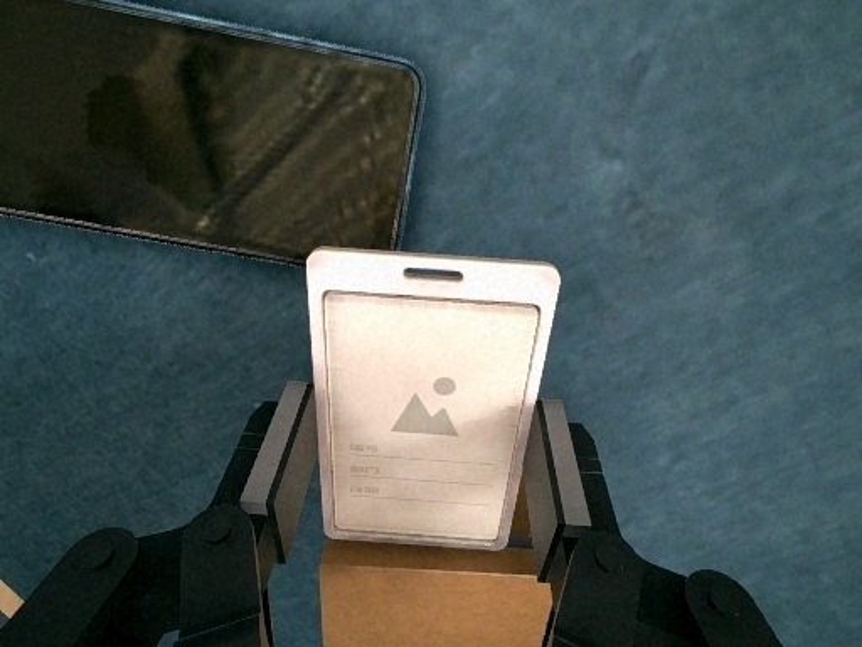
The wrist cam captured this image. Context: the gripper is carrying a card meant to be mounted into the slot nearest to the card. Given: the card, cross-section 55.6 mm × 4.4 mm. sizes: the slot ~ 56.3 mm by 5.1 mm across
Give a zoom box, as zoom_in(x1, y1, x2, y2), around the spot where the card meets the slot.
zoom_in(160, 100, 690, 630)
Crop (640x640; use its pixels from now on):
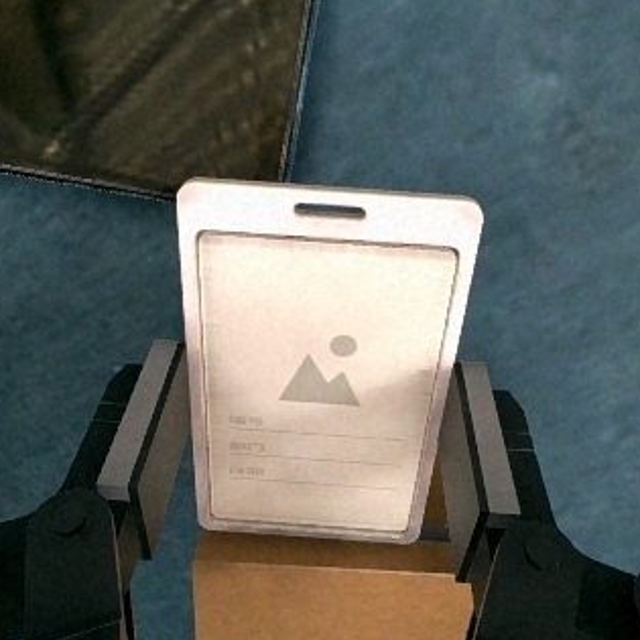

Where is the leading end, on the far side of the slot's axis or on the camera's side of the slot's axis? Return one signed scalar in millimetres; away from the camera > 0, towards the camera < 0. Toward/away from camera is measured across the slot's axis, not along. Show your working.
Leading end at (308, 530), slot at (353, 529)
Gap along the axis ≈ 1.7 mm
Pushed straight in, it lands at (308, 536)
Its miss has a component of 9.6 px towards the camera
Scale that way ≈ 2.9 px/mm
Offset = 9.6 / 2.9 = 3.3 mm
Answer: -3.3

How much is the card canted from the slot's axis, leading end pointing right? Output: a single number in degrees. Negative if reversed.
-2

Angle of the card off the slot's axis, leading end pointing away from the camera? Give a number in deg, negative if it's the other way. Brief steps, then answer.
Leading end at (308, 530)
50 mm back along its center line: (318, 378)
If it were straight, that would be at (314, 357)
The difference has a component of 18.0 px towards the camera
At about 2.28 px/mm, that's 18.0 / 2.28 = 7.9 mm
Its rear end leans asin(7.9 / 50) = 9° that way, so its leading end points away from the camera
Answer: 9
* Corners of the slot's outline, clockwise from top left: (247, 516), (459, 528), (463, 542), (244, 531)
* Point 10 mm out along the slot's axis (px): (355, 498)
